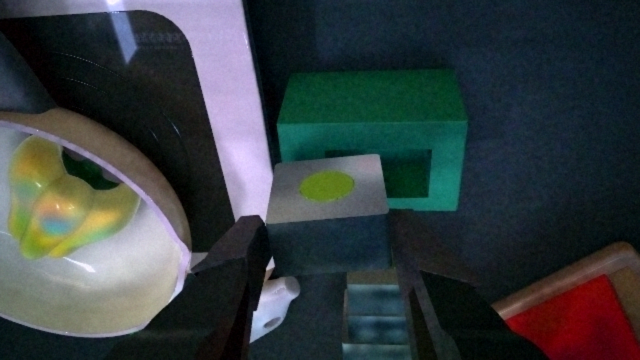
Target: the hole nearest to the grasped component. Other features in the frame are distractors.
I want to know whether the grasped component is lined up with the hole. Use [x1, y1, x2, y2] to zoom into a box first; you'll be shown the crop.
[140, 50, 450, 360]
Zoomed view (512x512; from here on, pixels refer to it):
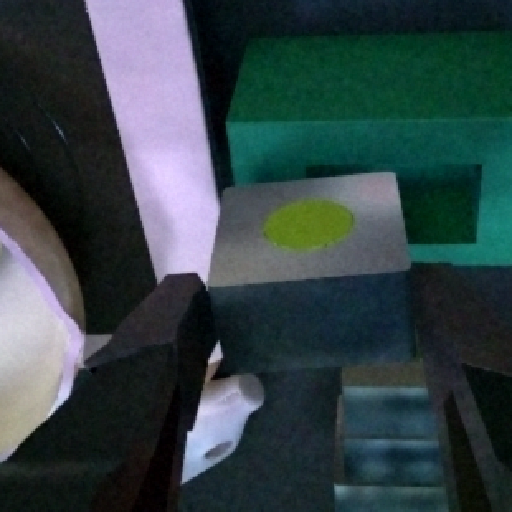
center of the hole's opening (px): (392, 205)
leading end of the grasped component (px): (314, 220)
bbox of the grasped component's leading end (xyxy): [223, 170, 400, 266]
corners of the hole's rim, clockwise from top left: (305, 164), (482, 162), (476, 245), (311, 245)
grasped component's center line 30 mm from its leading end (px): (314, 301)
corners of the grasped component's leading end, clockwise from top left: (223, 187), (395, 170), (400, 252), (238, 266)
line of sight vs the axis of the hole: 37°
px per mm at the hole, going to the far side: 3.5
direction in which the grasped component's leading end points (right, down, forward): [0.02, -0.52, 0.85]
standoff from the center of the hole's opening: 6.6 mm
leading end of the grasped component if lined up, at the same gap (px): (393, 223)
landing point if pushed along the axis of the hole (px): (316, 202)

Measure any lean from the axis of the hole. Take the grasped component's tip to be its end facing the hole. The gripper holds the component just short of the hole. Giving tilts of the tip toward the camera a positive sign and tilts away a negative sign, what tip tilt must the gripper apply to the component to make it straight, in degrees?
+6°

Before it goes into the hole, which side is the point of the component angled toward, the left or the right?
It's angled toward the left.

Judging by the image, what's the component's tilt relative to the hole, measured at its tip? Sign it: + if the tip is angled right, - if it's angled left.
-4°

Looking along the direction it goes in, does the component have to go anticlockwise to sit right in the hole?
No

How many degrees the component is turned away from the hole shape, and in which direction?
3° counterclockwise

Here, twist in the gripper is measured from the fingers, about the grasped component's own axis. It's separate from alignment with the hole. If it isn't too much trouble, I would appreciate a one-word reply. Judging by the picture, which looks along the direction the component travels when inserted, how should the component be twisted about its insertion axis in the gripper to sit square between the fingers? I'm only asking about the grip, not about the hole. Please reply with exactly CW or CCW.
CW

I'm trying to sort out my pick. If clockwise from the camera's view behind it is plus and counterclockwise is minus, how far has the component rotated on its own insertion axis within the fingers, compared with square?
-6°

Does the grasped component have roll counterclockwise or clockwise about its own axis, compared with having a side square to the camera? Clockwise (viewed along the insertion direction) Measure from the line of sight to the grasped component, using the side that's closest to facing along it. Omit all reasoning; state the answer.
counterclockwise
